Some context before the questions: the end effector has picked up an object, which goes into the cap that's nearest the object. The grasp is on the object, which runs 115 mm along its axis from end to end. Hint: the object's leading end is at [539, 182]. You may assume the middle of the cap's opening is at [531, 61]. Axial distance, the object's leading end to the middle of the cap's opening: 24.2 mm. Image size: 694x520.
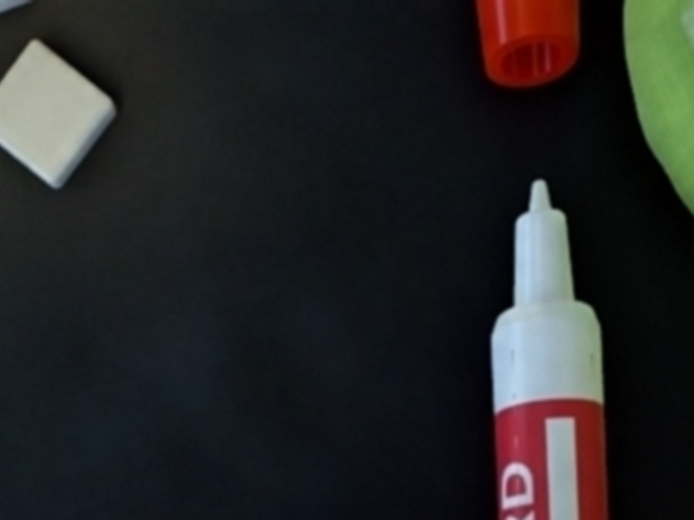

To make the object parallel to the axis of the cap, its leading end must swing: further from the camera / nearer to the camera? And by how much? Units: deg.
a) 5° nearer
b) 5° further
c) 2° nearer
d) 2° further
c

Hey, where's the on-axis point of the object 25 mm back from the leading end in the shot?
[545, 333]

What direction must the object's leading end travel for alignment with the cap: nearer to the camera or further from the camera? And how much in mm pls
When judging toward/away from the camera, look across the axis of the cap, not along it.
8.7 mm further

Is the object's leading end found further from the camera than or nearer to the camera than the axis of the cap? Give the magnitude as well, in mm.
8.7 mm nearer

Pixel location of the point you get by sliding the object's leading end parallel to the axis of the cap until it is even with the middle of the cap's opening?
[528, 32]

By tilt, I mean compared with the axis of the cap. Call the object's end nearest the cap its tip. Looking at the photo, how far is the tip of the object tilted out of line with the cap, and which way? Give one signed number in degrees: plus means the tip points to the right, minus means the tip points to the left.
2°

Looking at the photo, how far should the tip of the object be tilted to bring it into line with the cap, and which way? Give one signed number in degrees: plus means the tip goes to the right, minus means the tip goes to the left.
-2°
